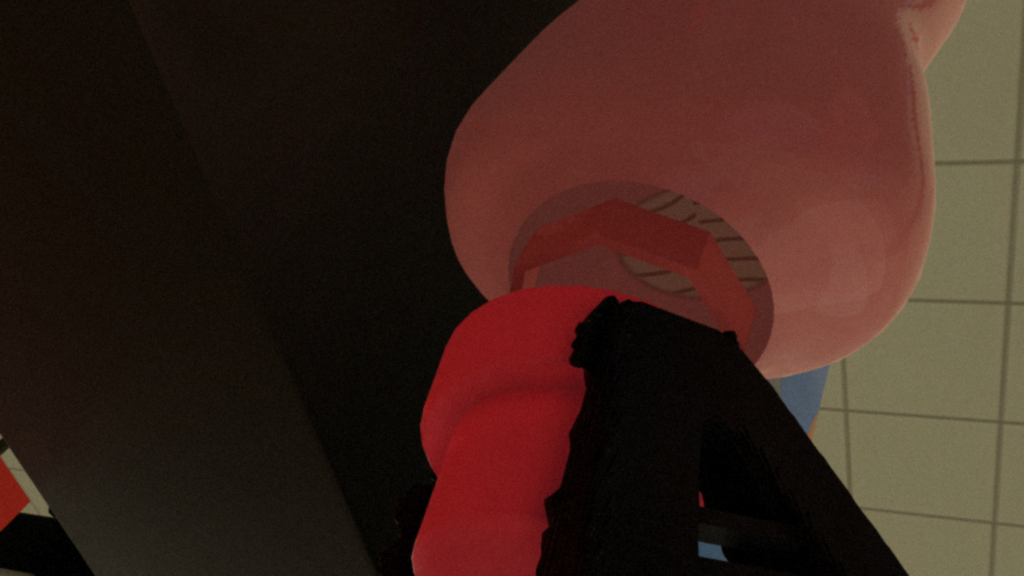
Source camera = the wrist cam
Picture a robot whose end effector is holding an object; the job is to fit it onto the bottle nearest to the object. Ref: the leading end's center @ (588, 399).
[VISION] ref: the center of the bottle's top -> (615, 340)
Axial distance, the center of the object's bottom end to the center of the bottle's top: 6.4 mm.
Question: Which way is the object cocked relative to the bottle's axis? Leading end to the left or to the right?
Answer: left
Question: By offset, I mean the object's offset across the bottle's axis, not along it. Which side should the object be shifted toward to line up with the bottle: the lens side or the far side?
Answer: the lens side
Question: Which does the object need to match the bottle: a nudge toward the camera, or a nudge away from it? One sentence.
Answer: It needs a nudge toward the camera.
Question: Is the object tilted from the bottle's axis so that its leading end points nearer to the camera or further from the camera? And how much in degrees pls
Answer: 3° nearer
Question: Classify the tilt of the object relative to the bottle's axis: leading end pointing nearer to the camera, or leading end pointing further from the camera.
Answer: nearer
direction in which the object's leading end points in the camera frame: [0.23, -0.66, 0.71]
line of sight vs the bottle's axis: 43°
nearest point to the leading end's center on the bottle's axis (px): (600, 374)
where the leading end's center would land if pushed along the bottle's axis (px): (604, 365)
